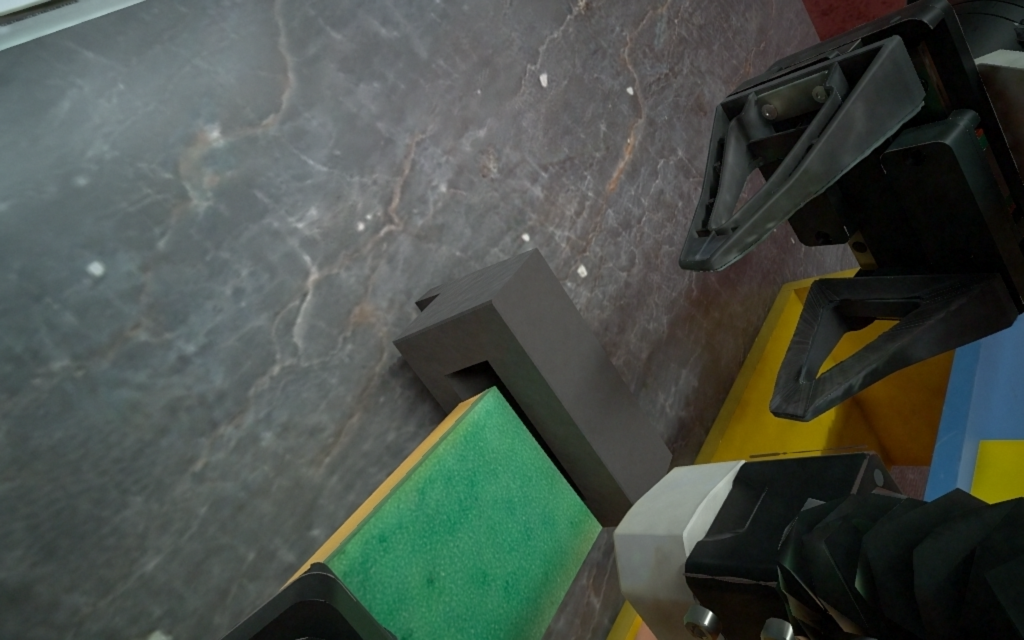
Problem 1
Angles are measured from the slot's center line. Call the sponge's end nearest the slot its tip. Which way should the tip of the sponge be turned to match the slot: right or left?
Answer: Left

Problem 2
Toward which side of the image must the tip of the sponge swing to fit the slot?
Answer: Left

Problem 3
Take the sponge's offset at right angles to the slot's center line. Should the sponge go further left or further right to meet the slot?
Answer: left

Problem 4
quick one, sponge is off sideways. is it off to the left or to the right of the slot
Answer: to the right

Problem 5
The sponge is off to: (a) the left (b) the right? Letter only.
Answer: b

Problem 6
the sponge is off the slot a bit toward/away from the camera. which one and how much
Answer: away, 2 mm

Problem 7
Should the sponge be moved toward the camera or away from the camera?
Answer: toward the camera

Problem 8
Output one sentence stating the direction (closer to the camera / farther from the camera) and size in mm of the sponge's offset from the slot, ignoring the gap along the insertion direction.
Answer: The sponge is 2 mm farther from the camera.

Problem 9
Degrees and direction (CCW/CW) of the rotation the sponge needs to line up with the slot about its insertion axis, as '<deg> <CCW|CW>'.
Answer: 7 CW

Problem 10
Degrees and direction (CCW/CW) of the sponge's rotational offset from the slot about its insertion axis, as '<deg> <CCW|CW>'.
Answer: 7 CCW

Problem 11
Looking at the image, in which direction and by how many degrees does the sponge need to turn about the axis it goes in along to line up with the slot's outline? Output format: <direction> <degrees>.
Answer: clockwise 7
